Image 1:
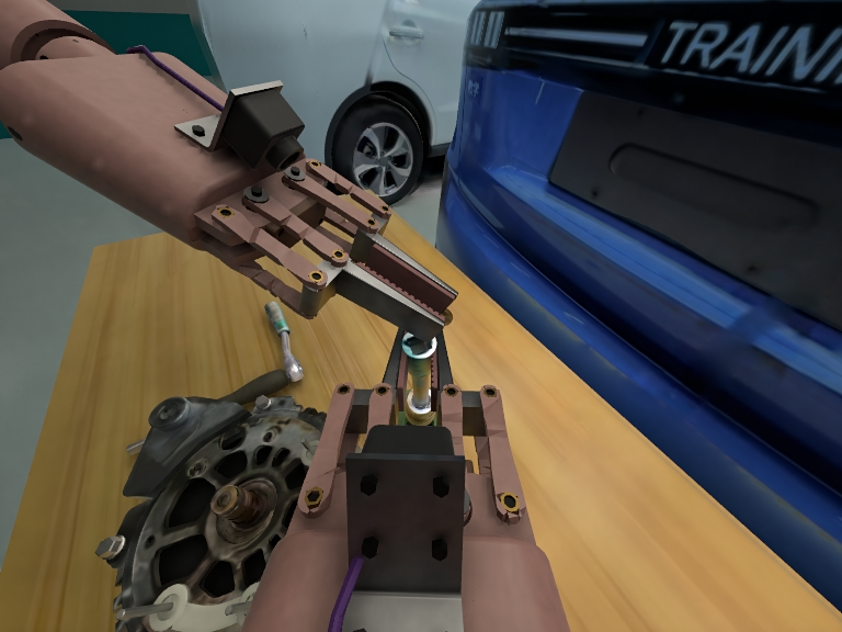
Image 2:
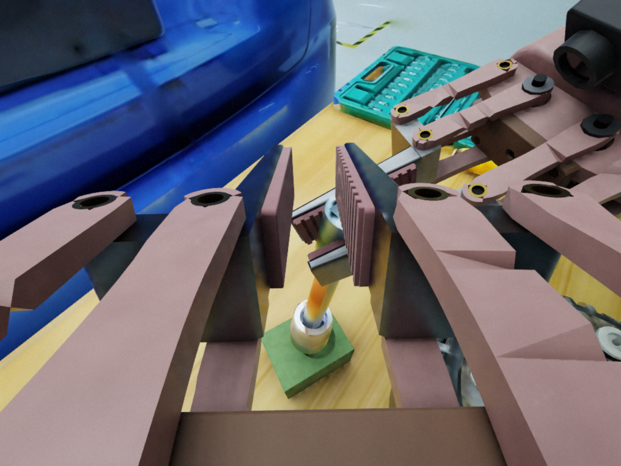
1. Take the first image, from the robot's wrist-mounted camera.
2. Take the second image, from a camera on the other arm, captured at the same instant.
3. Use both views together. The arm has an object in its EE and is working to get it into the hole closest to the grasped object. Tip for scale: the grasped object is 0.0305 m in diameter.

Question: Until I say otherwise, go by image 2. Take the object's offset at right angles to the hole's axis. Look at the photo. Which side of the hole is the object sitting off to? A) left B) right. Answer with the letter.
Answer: A

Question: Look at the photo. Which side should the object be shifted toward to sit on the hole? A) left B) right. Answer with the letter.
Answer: B

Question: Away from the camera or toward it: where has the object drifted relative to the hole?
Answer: Toward it

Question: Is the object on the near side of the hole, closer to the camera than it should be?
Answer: Yes

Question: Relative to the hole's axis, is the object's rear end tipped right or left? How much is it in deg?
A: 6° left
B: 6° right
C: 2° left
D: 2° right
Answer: B

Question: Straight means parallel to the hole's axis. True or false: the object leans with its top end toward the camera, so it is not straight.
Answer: False

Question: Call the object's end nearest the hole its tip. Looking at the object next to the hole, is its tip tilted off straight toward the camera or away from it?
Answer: Its tip is tilted off toward the camera.
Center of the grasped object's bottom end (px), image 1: (420, 411)
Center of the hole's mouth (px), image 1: (419, 423)
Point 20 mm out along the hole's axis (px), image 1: (419, 416)
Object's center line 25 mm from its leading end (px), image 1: (420, 403)
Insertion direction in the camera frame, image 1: [-0.03, 0.67, 0.74]
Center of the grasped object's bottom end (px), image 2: (309, 334)
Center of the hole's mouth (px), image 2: (316, 338)
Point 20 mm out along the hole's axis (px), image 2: (316, 330)
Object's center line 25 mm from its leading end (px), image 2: (311, 322)

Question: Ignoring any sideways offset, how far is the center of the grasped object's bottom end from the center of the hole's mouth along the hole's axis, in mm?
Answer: Unclear from this far: roughly 12 to 38 mm. A closer look would help.
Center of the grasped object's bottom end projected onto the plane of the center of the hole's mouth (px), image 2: (309, 340)
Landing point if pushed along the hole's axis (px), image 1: (419, 418)
